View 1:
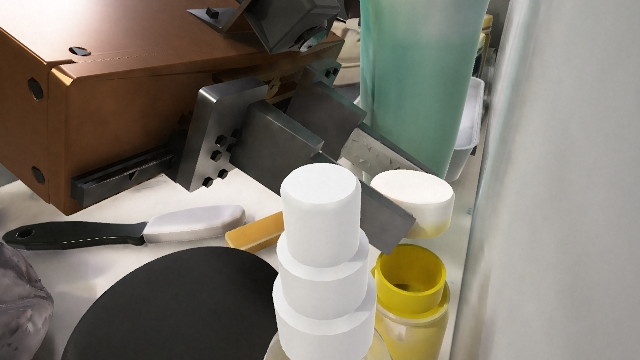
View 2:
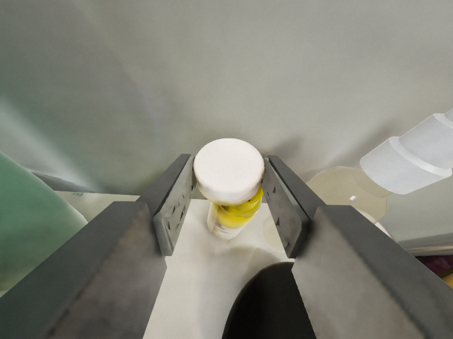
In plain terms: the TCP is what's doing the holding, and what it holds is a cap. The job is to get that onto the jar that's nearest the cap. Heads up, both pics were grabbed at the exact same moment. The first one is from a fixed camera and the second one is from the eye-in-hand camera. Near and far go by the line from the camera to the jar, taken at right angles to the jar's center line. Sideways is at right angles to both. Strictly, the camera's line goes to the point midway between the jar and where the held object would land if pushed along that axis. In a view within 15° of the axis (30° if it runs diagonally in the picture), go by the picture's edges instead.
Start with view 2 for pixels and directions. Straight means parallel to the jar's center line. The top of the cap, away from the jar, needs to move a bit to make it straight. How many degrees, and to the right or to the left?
9.2° to the right
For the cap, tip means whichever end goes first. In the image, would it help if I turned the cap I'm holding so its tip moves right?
No
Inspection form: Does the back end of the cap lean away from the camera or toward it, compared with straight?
The back end leans 3.9° toward the camera.
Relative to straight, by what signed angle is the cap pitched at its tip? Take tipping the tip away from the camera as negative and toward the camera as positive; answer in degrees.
-3.9°
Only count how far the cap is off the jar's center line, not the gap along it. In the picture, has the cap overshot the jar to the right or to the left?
It has overshot to the left.
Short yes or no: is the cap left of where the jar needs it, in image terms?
Yes
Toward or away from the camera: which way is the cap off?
Toward the camera
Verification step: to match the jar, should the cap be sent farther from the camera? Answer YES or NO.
YES
